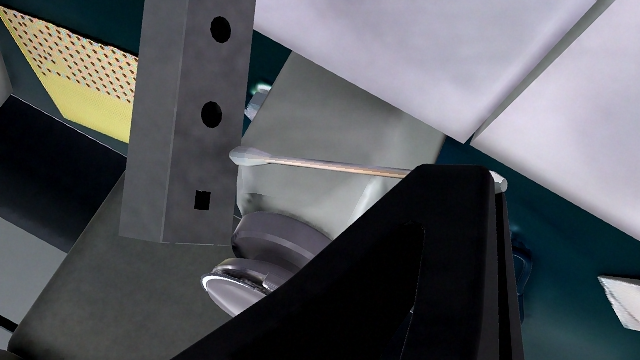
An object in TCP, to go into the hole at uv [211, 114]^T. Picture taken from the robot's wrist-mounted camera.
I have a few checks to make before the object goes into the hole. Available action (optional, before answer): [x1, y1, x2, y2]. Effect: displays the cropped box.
[170, 70, 340, 240]
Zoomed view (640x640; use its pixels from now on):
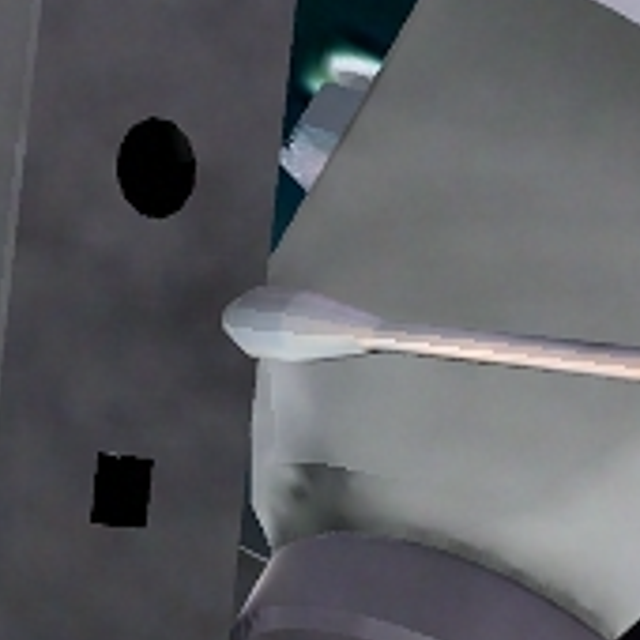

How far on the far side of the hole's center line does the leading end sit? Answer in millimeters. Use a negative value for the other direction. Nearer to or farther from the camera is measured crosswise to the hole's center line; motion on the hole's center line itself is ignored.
+5.0

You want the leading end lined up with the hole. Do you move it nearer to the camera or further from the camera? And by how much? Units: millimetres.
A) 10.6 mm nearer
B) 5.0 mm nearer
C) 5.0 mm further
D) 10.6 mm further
B

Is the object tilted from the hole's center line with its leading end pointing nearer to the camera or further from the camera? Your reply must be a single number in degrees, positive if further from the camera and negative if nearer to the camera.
+2

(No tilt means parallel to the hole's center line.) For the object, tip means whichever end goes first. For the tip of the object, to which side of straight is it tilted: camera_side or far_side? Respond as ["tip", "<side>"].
["tip", "far_side"]

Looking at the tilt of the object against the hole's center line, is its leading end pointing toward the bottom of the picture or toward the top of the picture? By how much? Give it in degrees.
Up, 3°

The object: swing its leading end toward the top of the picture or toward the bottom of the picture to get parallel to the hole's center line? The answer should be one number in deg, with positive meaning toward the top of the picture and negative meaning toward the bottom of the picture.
-3

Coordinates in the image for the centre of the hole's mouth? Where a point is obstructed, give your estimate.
(156, 168)

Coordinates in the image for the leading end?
(235, 319)

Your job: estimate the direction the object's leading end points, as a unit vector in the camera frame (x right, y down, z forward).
[-0.71, -0.09, 0.70]

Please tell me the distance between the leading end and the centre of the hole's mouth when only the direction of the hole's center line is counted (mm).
1.7 mm

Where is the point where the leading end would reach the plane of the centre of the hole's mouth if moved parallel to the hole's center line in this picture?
(218, 318)

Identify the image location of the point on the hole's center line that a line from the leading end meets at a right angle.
(174, 167)
